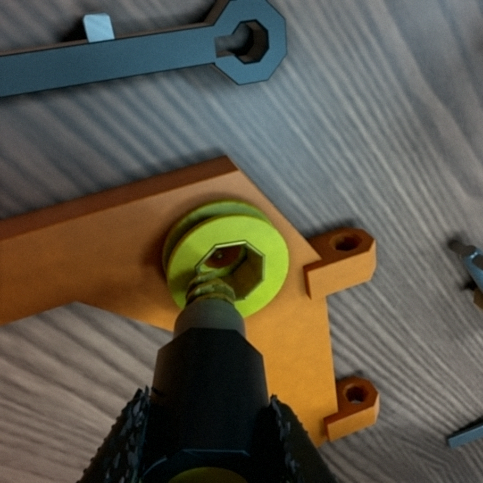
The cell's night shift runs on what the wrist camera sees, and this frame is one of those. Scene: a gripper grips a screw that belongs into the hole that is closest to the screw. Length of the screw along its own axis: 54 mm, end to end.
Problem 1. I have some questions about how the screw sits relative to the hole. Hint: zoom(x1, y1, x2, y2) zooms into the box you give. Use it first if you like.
zoom(90, 190, 300, 400)
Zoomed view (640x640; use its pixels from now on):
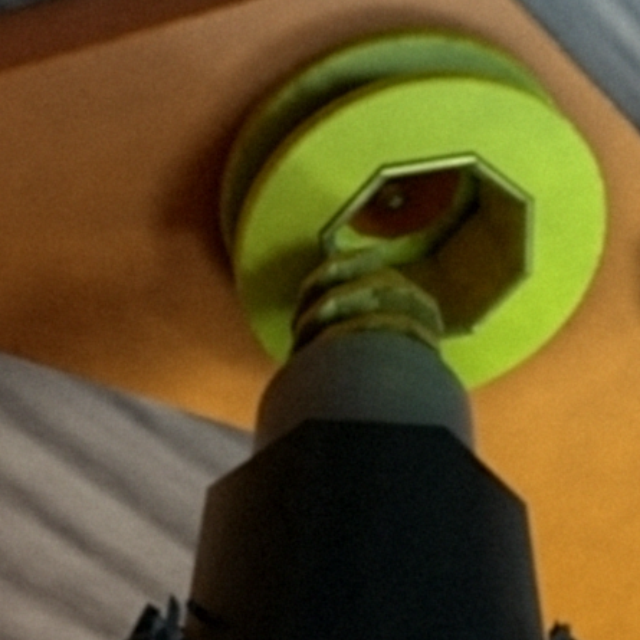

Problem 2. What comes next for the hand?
Tilt the screw's back end 12 degrees right and 5 degrees away from the camera, pivoting on its leading end. Shift the screw 7 mm right and 2 mm away from the camera. Then push it straight in.
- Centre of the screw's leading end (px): [367, 300]
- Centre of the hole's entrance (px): [430, 256]
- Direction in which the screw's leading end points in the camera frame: [-0.05, -0.47, 0.88]
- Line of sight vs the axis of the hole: 37 degrees
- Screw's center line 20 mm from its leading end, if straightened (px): [430, 458]
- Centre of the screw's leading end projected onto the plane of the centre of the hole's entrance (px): [354, 268]
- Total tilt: 13 degrees
